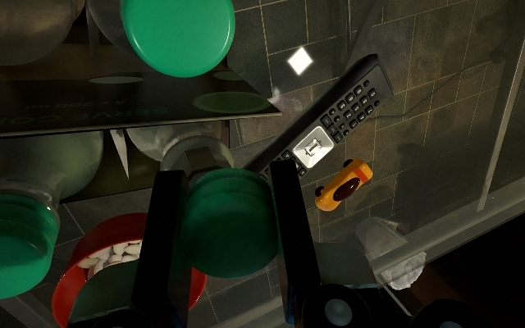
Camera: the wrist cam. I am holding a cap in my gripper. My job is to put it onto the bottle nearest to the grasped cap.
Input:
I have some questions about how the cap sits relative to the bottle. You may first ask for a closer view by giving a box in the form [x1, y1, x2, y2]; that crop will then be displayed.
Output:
[160, 120, 350, 310]
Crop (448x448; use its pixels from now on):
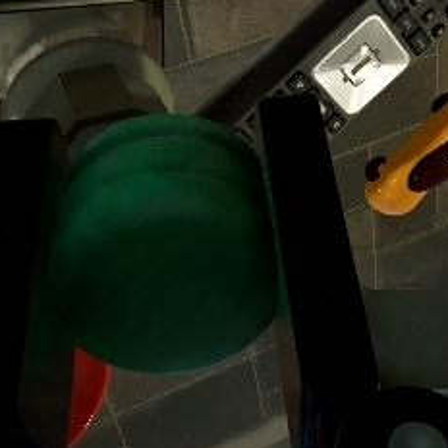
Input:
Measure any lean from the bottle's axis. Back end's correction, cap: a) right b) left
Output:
a
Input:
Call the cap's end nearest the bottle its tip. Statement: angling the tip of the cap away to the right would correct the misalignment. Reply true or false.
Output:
false
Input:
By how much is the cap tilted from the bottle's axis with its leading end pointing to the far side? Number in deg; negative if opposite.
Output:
5.5
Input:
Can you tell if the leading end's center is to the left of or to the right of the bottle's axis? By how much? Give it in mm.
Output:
5 mm right
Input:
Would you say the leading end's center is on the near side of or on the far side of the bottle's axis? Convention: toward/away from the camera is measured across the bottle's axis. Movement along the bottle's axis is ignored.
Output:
Near side
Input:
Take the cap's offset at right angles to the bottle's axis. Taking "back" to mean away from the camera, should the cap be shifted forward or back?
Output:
back
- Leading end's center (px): x=167, y=199
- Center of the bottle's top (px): x=116, y=174
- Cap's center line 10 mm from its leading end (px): x=168, y=254
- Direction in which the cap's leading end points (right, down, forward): [-0.10, -0.50, 0.86]
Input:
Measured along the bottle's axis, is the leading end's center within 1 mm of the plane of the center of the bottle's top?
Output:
No
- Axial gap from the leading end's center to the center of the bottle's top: 11 mm
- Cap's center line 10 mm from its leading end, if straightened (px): x=193, y=251
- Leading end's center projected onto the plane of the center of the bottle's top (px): x=143, y=152
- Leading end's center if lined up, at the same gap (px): x=137, y=223
